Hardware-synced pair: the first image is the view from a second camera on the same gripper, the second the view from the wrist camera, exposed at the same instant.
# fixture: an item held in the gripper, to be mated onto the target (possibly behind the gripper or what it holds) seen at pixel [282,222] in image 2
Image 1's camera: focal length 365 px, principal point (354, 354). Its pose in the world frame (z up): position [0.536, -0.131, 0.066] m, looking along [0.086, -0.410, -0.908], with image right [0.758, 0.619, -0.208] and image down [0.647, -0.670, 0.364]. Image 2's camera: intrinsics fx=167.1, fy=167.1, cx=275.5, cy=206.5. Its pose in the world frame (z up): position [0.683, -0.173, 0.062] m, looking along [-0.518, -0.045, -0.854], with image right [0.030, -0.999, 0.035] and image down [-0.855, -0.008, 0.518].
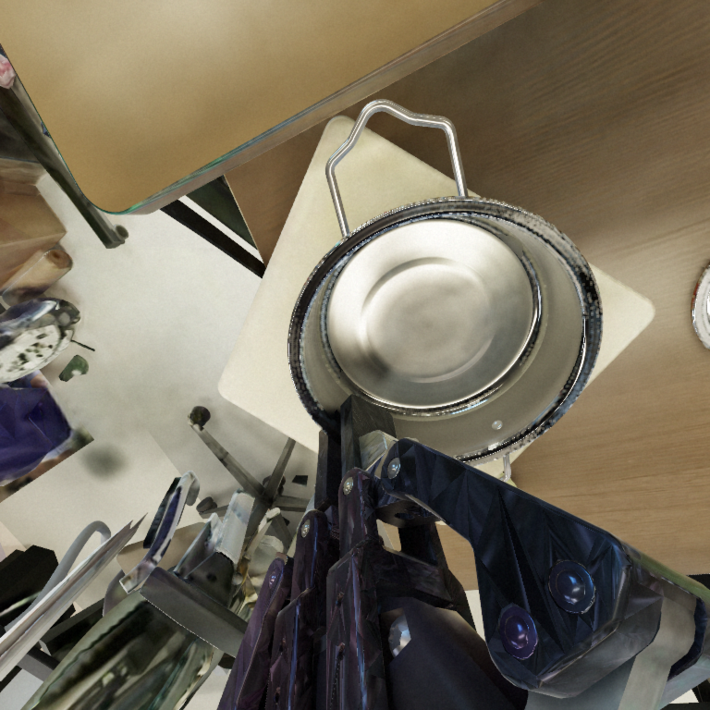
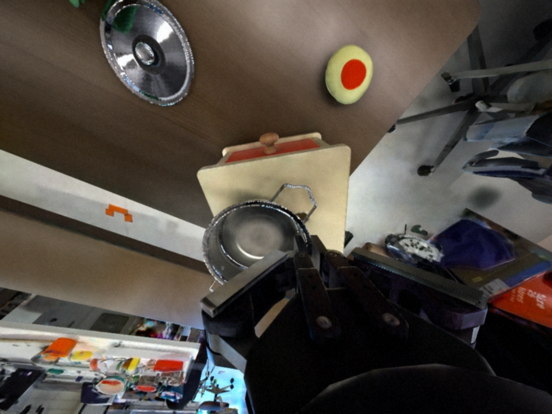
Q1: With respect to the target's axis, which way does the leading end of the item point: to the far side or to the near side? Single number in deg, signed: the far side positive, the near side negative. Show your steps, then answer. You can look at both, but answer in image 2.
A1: Leading end at (259, 237)
20 mm back along its center line: (258, 247)
If it were straight, that would be at (258, 251)
The difference has a component of 3.2 px to the near side
At about 0.75 px/mm, that's 3.2 / 0.75 = 4.3 mm
Its tail end leans asin(4.3 / 20) = 12° that way, so its leading end points to the far side
Answer: 12
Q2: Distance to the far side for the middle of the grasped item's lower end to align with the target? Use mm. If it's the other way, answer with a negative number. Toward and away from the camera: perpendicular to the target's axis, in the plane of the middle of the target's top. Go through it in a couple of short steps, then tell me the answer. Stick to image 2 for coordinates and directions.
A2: Image 2: leading end at (259, 237), target at (282, 222)
Image 1: leading end at (427, 324), target at (399, 358)
Let g be the gap along the axis, d the offset away from image 2's camera, and s the offset to the right in image 2
s ≈ -24.9 mm
In image 2 it looks 12.6 mm out along the axis: 0.6 g + 0.8 d + 0.09 s = 12.6
In image 1 it looks -15.4 mm out along the axis: 0.38 g - 0.42 d + 0.82 s = -15.4
Solving: g = 18.4 mm, d = 4.7 mm
Answer: -4.7
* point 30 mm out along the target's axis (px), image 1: (392, 386)
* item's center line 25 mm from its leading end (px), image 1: (437, 355)
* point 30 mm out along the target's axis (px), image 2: (283, 240)
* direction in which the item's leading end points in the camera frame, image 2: [-0.03, -0.32, 0.95]
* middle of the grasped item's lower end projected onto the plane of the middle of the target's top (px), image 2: (260, 226)
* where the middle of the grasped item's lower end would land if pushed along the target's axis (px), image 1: (428, 312)
